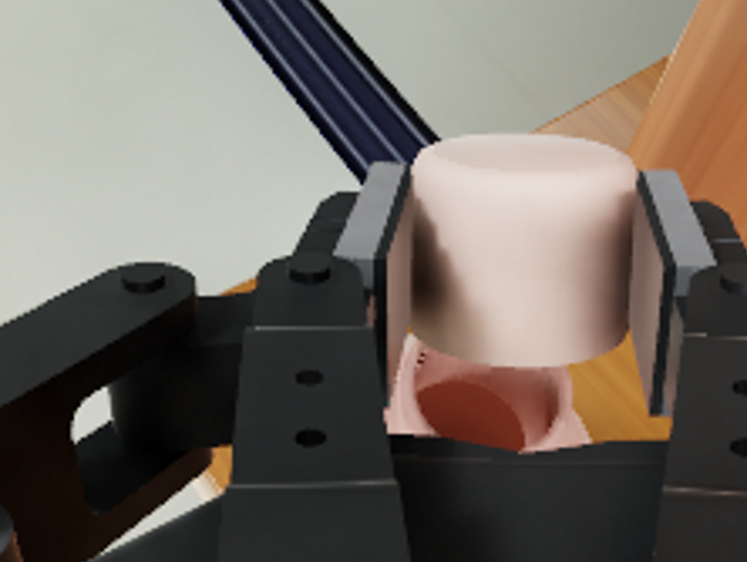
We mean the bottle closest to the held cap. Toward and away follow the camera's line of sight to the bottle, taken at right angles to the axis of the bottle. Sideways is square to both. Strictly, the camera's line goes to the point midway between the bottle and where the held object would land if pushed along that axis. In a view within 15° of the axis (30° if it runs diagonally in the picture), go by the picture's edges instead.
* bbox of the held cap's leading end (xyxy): [409, 288, 627, 367]
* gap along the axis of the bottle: 21.2 mm
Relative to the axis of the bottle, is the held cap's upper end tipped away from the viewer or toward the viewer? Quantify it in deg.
away, 36°
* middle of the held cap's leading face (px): (518, 323)
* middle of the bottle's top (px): (488, 386)
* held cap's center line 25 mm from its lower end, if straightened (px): (560, 240)
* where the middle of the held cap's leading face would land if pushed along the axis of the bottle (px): (490, 378)
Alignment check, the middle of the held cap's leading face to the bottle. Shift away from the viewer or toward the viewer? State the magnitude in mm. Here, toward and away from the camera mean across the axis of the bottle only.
toward, 1.5 mm
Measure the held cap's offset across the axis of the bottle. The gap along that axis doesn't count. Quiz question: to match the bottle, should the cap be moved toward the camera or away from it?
Toward it
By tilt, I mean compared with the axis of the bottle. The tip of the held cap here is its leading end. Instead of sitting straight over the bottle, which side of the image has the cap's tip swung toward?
Right
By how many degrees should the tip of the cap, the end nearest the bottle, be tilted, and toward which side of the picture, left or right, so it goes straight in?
23° to the left
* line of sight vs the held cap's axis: 68°
